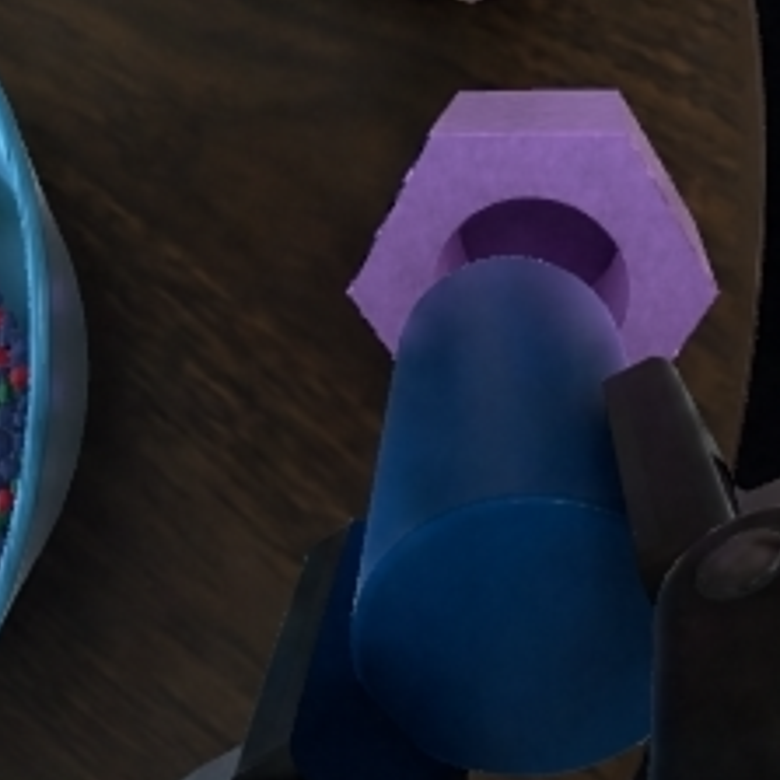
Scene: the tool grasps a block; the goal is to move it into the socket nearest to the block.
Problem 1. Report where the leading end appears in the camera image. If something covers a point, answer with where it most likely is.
(509,361)

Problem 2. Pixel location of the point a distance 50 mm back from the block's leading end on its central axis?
(525,584)

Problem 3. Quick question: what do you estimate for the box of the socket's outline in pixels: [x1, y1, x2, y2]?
[433, 197, 629, 380]

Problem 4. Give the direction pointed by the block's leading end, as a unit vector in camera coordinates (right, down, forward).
[-0.02, -0.55, 0.83]

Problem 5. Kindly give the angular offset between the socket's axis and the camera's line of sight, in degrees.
20°

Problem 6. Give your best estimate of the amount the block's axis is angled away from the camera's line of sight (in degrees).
23°

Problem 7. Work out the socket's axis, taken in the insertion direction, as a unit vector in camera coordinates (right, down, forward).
[0.07, -0.56, 0.82]

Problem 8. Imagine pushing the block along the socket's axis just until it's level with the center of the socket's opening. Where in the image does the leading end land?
(520,295)

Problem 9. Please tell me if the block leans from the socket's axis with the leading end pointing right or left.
Left

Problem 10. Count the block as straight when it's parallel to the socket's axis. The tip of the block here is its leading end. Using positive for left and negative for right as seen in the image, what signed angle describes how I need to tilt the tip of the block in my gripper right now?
-5°

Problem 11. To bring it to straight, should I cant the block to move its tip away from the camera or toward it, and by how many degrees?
Tip toward the camera, 2°

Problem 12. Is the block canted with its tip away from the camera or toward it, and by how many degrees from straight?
Tip away from the camera, 2°
